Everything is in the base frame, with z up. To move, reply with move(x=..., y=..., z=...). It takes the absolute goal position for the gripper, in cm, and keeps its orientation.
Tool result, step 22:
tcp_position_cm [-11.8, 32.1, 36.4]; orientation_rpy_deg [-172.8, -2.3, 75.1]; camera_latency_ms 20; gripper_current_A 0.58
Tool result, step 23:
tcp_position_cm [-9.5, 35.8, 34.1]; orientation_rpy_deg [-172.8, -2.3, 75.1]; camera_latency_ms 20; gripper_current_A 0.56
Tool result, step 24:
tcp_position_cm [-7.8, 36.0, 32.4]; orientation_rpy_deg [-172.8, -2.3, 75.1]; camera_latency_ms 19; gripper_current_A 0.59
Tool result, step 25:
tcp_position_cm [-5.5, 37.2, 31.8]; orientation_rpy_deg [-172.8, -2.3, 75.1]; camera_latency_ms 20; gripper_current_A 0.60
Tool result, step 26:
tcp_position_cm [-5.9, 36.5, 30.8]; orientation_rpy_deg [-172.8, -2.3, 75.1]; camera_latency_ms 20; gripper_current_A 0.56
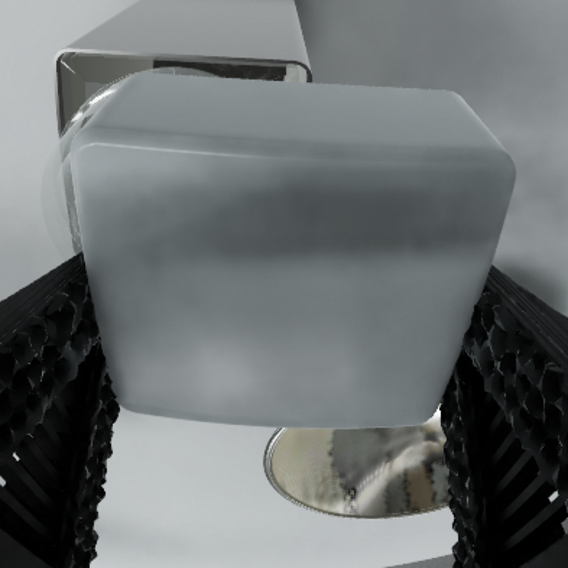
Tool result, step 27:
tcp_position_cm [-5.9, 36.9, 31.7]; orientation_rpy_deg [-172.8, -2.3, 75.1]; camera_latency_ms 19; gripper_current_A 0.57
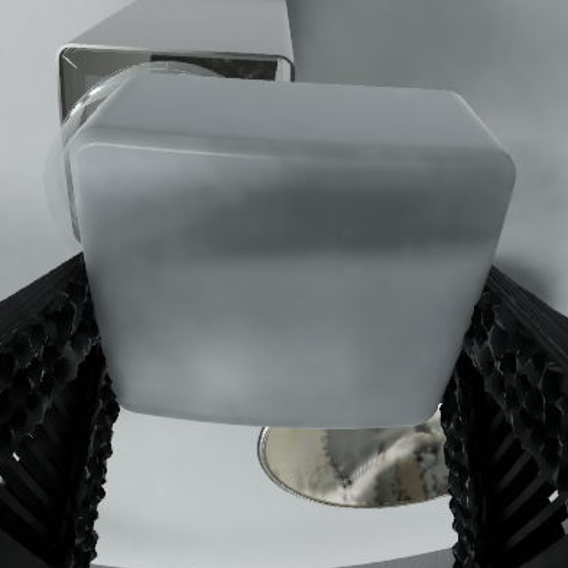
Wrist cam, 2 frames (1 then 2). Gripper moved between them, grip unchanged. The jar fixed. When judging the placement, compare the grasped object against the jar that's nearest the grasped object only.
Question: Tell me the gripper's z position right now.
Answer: 31.7 cm
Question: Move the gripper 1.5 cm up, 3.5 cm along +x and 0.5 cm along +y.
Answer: move(x=-2.4, y=37.4, z=33.2)
